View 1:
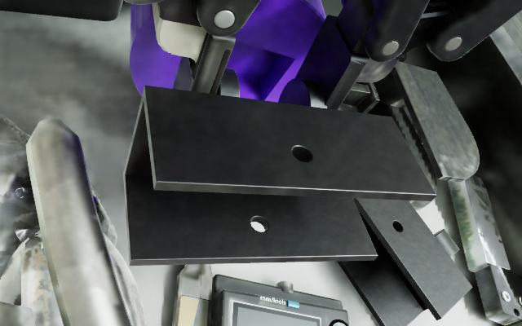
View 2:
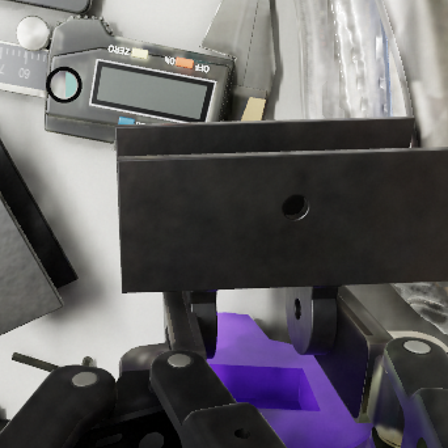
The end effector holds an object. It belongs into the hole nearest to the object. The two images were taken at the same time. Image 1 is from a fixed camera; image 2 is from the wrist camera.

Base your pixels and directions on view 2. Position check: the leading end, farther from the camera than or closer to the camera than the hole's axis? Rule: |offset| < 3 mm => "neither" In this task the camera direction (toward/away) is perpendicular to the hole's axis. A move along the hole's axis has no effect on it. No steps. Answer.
closer
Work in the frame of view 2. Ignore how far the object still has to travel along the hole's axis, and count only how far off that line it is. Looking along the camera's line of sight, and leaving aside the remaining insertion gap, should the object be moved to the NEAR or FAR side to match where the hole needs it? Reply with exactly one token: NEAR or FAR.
FAR
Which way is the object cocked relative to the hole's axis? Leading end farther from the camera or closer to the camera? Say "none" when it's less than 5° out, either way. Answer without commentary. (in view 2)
farther
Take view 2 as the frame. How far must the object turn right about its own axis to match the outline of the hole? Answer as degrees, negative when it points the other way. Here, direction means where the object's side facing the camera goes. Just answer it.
-6
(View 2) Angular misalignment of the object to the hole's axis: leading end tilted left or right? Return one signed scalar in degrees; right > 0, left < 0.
1
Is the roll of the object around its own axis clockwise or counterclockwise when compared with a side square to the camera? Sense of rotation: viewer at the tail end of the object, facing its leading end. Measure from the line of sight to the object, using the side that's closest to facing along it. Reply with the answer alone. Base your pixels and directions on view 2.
counterclockwise
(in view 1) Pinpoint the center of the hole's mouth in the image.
[234, 69]
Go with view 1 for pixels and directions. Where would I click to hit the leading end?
[251, 86]
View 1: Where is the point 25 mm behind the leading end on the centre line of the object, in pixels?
[268, 139]
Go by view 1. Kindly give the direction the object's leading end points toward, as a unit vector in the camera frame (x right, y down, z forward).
[-0.22, -0.75, 0.62]
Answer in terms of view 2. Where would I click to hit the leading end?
[251, 349]
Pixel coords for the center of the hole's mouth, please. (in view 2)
[246, 385]
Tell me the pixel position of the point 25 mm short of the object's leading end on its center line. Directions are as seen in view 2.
[257, 266]
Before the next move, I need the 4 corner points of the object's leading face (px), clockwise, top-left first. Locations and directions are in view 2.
[182, 340], [310, 335], [323, 359], [187, 364]
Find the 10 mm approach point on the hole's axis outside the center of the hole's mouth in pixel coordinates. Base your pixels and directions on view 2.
[249, 354]
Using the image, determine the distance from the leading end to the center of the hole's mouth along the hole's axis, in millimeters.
15
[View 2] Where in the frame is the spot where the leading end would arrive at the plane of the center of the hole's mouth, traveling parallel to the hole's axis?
[246, 399]
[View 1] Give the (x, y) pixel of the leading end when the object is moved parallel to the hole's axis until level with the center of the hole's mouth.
[246, 54]
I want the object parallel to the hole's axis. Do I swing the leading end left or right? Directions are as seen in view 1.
right
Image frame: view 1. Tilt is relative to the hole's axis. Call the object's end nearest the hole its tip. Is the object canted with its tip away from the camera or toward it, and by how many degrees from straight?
Tip away from the camera, 6°
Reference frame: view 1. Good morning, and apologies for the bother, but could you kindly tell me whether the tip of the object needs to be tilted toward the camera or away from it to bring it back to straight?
Toward
